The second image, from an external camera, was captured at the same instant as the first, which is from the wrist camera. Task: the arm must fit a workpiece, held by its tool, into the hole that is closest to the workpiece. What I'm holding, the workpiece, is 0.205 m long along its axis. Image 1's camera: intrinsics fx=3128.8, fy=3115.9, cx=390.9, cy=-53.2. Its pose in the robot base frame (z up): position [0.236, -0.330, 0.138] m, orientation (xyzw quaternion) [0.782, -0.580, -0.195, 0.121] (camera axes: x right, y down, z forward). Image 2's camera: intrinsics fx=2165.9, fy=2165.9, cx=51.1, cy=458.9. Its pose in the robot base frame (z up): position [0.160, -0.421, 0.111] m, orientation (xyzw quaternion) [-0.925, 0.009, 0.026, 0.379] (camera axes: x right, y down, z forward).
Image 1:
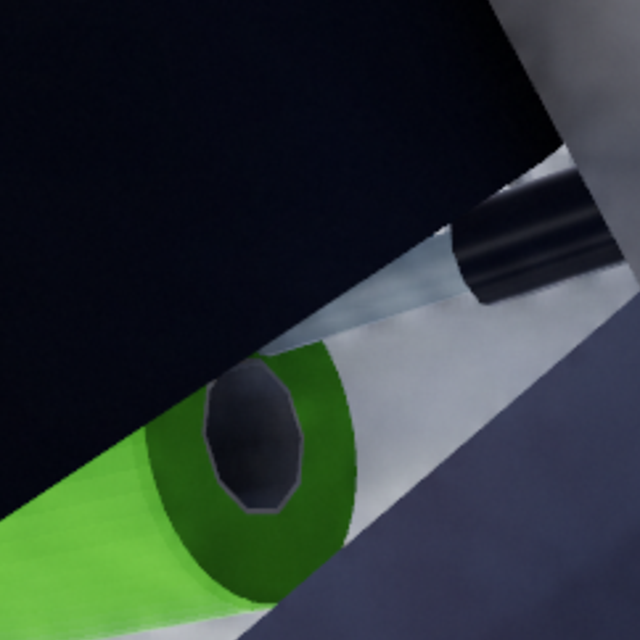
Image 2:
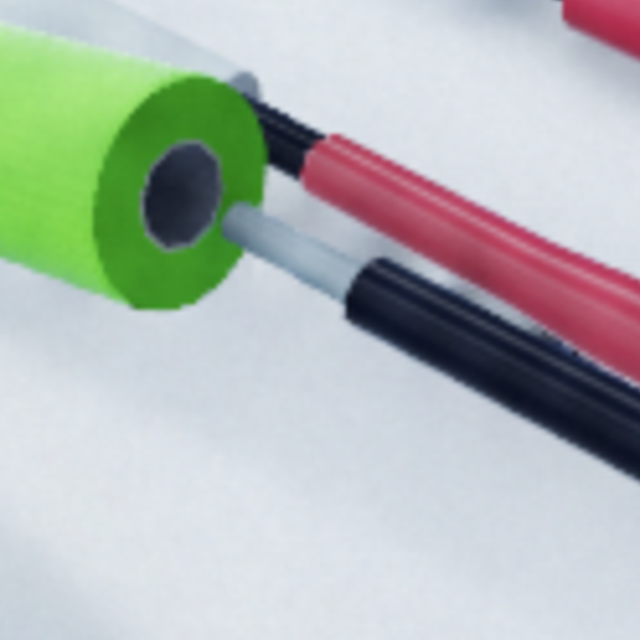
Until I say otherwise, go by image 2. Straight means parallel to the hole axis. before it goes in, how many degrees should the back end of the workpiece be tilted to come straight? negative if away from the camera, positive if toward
+6°

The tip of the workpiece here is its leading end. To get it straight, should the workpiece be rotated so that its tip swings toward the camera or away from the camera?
Away from the camera

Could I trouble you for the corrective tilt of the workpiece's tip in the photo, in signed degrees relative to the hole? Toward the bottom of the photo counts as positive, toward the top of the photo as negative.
+8°

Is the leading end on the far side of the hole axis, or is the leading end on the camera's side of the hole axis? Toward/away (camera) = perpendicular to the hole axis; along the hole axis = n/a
Far side

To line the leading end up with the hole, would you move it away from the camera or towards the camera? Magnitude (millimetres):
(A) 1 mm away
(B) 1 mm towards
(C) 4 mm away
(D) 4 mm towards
D
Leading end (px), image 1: [260, 328]
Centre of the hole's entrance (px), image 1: [254, 435]
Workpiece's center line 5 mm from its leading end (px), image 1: [366, 293]
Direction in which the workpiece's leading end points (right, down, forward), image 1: [-0.86, 0.33, 0.39]
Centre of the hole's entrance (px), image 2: [182, 196]
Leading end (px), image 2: [235, 221]
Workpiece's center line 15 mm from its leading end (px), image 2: [440, 330]
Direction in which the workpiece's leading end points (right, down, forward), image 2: [-0.67, -0.45, 0.59]
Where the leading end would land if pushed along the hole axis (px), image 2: [229, 219]
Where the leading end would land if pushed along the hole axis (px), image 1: [250, 331]

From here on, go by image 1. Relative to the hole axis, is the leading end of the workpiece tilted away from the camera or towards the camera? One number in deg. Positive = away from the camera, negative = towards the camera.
-9

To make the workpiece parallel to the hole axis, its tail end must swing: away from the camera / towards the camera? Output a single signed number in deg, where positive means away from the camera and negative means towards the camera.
-9
